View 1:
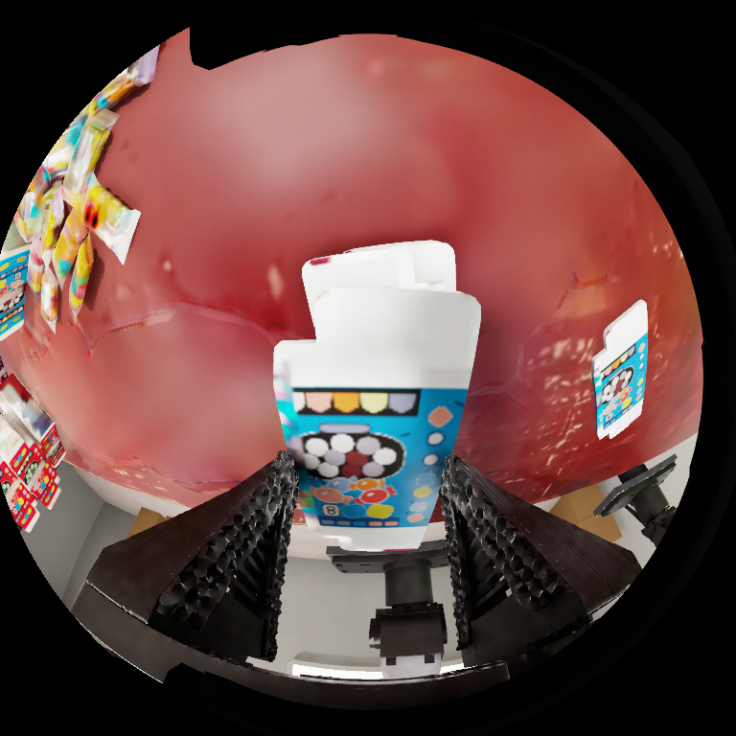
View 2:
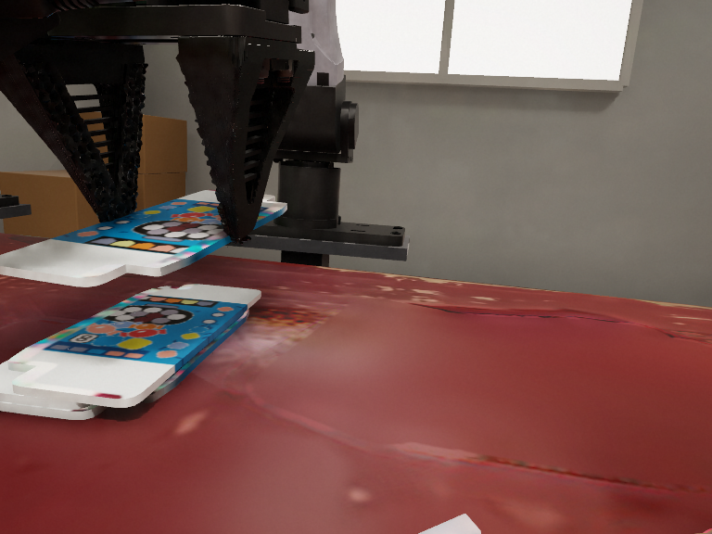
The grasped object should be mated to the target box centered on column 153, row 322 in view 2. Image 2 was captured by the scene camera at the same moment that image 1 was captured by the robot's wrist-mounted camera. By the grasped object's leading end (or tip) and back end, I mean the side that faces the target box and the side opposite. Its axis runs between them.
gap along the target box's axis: 42.7 mm
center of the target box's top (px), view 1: (391, 392)
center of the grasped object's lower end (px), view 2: (181, 229)

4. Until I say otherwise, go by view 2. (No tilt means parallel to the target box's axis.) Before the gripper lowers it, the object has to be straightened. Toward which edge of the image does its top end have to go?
Right

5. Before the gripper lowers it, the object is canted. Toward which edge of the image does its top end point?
Left
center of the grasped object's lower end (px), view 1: (368, 470)

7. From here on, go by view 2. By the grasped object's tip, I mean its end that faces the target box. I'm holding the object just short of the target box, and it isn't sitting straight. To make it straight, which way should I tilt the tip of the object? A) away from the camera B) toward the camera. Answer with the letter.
B

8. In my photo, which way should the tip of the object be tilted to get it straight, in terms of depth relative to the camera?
Toward the camera
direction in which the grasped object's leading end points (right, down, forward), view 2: [-0.03, 0.94, 0.34]
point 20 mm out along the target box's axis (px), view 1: (394, 420)

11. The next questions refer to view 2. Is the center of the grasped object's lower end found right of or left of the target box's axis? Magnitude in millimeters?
right, 12.1 mm
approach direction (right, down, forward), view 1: [0.01, -0.54, 0.84]
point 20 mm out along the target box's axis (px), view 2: (152, 279)
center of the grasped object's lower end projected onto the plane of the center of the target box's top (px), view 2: (182, 322)
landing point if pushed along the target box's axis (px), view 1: (369, 400)

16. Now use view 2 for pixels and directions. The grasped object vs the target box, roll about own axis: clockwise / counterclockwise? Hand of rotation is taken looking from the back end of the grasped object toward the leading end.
clockwise

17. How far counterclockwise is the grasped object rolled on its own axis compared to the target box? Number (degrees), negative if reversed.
-9

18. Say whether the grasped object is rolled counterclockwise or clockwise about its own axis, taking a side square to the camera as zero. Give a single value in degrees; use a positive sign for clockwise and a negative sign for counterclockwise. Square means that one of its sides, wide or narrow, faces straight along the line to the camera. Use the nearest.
36

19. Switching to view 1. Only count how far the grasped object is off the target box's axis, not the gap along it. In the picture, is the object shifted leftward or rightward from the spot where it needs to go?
It's shifted leftward.

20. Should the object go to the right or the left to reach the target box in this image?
The right

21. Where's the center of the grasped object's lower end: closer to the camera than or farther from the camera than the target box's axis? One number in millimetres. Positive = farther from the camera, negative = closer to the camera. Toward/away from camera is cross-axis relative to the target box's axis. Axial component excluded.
4.9

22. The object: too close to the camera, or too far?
Too far
